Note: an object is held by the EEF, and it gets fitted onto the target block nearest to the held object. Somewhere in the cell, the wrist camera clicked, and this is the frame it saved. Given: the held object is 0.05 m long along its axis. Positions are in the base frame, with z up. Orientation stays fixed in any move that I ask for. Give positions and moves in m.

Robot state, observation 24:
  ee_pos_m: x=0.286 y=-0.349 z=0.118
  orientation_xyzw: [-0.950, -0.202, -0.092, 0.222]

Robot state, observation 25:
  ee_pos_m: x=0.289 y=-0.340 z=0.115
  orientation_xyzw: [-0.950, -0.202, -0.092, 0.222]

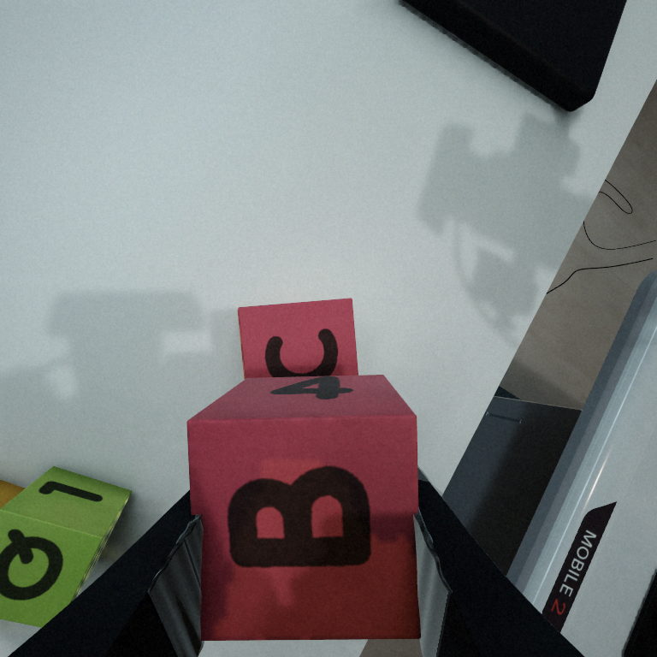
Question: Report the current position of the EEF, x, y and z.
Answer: x=0.289 y=-0.340 z=0.115
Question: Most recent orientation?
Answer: [-0.950, -0.202, -0.092, 0.222]
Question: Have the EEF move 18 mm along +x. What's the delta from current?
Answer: x=0.018 y=0.000 z=0.000
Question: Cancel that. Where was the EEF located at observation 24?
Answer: x=0.286 y=-0.349 z=0.118
